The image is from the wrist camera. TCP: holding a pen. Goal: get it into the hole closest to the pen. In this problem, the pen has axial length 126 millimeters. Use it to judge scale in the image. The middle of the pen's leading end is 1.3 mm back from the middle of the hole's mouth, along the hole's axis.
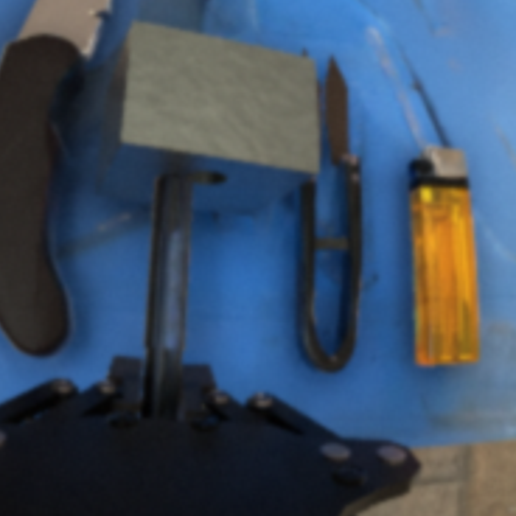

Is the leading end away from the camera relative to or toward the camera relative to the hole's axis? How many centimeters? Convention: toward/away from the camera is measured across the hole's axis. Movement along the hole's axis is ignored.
Can't tell exactly from this view: somewhere between 1.00 cm toward and 0.10 cm away. I'd look again from closer, or from another side.
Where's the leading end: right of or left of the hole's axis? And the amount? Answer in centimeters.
left, 0.94 cm
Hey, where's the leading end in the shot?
(174, 177)
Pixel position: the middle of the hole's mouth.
(206, 178)
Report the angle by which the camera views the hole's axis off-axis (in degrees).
70°
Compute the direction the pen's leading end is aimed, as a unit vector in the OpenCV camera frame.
[0.08, -0.96, 0.28]
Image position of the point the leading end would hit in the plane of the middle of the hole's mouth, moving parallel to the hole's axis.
(174, 173)
